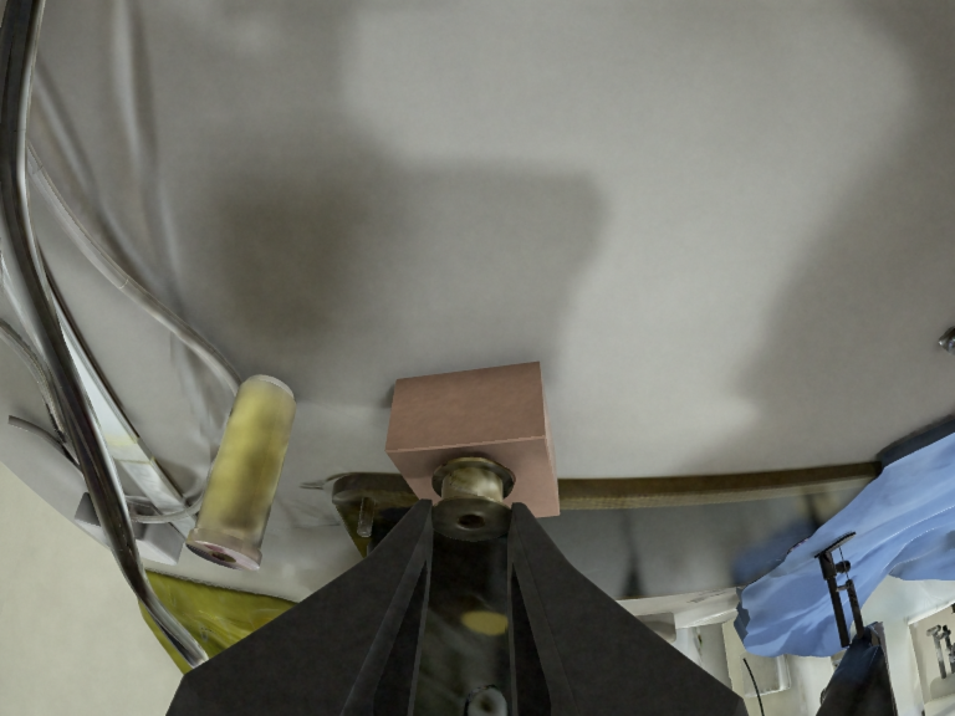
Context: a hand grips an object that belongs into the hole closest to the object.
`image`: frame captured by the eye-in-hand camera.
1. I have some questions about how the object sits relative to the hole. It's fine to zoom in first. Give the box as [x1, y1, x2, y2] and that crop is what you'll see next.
[380, 390, 550, 560]
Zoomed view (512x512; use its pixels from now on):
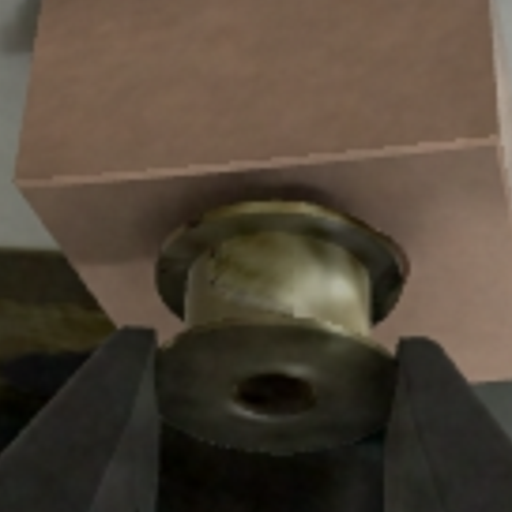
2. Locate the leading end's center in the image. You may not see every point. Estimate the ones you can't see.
(279, 275)
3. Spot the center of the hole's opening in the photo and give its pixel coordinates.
(284, 271)
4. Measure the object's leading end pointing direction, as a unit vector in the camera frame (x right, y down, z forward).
[0.02, -0.65, 0.76]
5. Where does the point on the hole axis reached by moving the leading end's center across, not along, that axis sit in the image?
(282, 323)
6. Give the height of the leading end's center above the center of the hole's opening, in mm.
5.3
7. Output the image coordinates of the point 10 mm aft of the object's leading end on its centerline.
(275, 377)
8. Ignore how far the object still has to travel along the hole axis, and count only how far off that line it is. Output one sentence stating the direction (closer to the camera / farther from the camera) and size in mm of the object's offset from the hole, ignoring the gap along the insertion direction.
The object is 9.2 mm closer to the camera.
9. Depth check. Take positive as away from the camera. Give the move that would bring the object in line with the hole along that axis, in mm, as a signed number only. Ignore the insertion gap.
+9.2
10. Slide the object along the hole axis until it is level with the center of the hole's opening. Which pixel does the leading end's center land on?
(280, 221)
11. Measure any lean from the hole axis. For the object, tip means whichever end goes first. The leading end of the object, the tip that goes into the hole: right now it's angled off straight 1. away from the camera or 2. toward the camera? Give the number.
1
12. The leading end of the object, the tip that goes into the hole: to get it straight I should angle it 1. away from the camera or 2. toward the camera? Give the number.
2
